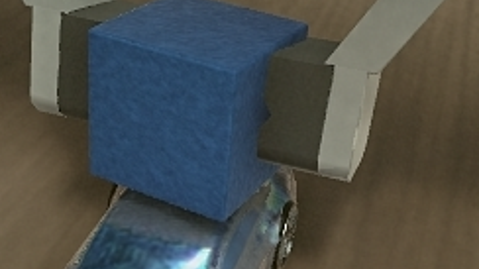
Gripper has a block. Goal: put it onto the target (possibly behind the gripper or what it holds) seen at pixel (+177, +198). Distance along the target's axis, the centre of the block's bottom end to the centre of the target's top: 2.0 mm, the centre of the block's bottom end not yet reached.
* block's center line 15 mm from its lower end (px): (199, 84)
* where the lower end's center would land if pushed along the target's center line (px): (194, 176)
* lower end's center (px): (194, 166)
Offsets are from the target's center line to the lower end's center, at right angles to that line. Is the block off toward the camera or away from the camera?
away from the camera
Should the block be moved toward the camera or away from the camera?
toward the camera
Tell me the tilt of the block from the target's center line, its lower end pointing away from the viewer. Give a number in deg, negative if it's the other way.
-5
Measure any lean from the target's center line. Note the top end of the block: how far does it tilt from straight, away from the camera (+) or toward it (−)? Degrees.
5°
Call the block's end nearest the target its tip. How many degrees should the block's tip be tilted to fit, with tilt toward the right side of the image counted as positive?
2°
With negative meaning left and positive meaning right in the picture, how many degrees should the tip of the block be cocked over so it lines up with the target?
2°
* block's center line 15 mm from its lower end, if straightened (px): (196, 88)
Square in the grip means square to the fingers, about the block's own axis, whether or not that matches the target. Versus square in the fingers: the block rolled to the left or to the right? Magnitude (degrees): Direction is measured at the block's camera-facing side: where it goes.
10° left
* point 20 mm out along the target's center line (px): (178, 91)
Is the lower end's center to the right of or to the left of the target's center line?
right
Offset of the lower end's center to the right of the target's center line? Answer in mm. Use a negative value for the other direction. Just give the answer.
2.7
